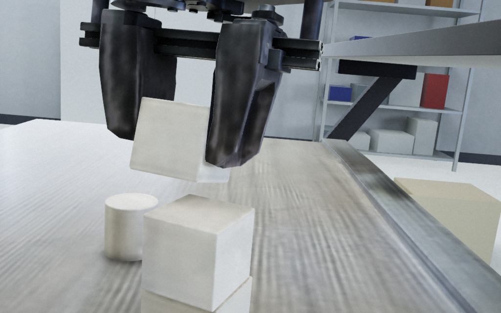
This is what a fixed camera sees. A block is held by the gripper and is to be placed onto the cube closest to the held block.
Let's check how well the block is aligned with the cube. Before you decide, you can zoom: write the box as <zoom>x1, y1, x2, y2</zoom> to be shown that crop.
<zoom>80, 10, 350, 280</zoom>
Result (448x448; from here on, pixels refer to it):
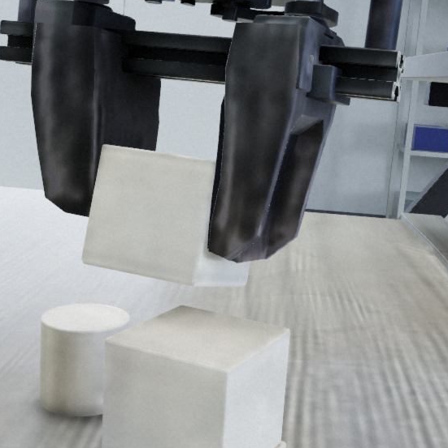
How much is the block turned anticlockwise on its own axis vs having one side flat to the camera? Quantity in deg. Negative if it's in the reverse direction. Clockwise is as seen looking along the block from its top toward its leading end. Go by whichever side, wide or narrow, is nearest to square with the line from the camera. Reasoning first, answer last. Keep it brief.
Across its leading end, its midline runs from (114, 265) to (223, 287)
Square to the camera, that would run from (105, 265) to (228, 286)
So it's rolled about 27° clockwise
Final answer: -27
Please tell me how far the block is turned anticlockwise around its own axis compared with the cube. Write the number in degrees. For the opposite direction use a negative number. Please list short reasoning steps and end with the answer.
Across its leading end, its midline runs from (114, 265) to (223, 287)
Matched to the cube, that would run from (116, 265) to (221, 287)
So it's rolled about 3° anticlockwise
Final answer: 3
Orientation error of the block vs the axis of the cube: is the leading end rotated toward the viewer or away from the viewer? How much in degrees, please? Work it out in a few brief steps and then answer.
If it were straight, the block would be seen about 75° from end-on
It's seen about 86° from end-on
Its top leans 86 - 75 = 11° away from the viewer, so its leading end points toward the viewer
Final answer: Toward, 11 degrees
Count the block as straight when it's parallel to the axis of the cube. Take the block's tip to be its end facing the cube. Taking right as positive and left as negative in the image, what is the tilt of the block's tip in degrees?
-7°
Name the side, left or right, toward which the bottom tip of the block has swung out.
left
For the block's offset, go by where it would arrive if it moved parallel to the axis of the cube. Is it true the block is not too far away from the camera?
No
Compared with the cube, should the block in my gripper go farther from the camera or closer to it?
It should go closer to the camera.
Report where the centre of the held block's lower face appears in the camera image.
(167, 275)
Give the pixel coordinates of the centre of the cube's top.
(202, 332)
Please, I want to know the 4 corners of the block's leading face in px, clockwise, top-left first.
(78, 263), (145, 266), (247, 287), (194, 287)
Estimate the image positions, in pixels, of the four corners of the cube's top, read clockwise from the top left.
(102, 337), (180, 303), (292, 327), (229, 369)
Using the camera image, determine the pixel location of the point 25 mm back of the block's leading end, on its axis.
(186, 172)
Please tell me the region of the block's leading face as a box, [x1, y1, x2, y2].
[78, 263, 247, 287]
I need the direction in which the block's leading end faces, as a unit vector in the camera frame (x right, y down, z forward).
[-0.18, 0.98, 0.00]
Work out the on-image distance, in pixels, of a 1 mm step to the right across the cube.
4.7
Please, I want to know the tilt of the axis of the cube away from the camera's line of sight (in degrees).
71 degrees
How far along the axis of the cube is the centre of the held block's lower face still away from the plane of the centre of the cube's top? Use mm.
7.1 mm
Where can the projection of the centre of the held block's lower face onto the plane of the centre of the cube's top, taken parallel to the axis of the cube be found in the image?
(166, 304)
